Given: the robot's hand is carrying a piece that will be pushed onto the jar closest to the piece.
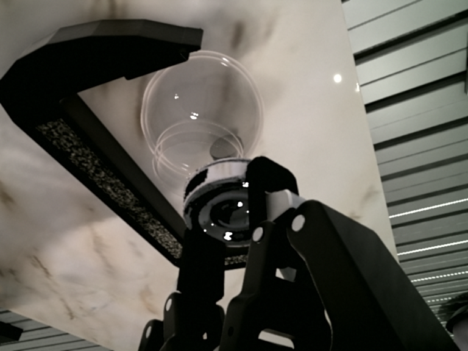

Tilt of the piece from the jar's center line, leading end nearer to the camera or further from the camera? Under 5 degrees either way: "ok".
ok
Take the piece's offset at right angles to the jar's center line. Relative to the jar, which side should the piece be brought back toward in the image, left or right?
Left
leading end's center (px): (235, 196)
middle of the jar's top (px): (197, 172)
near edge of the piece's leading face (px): (240, 156)
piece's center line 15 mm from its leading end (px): (236, 219)
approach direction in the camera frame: [0.01, -0.74, 0.68]
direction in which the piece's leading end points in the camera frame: [-0.01, -0.70, 0.72]
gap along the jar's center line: 15 mm
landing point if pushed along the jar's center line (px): (235, 175)
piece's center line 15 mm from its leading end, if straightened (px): (235, 220)
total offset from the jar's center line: 20 mm
